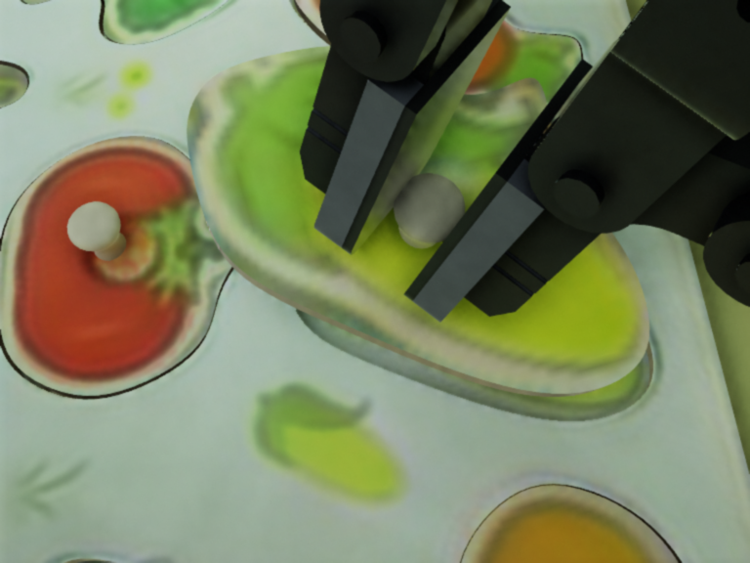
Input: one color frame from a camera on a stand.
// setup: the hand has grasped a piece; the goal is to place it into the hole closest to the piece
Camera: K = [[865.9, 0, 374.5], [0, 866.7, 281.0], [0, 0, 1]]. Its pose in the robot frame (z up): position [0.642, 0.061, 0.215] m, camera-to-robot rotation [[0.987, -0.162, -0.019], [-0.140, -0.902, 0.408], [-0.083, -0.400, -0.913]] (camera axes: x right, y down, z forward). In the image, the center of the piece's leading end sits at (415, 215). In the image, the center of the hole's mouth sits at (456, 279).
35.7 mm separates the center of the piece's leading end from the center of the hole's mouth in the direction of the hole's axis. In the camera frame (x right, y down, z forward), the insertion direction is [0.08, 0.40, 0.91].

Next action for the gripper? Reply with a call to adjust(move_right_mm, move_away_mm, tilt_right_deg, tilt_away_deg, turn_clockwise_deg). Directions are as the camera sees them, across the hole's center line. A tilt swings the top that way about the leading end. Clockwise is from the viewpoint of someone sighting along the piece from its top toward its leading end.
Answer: adjust(6.9, 4.0, -10, 9, 0)

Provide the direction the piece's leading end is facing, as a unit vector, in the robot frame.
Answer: [-0.15, 0.18, -0.97]

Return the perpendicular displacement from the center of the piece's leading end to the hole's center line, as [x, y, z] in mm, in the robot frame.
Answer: [7.4, 3.0, 0.0]

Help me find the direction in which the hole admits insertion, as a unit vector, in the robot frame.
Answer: [0.00, 0.00, -1.00]

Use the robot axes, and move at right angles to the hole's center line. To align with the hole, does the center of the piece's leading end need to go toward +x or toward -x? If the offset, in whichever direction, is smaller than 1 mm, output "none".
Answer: +x

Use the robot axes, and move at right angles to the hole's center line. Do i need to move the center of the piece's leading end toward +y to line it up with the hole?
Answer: yes
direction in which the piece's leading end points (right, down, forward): [-0.09, 0.25, 0.96]
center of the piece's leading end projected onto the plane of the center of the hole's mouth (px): (423, 298)
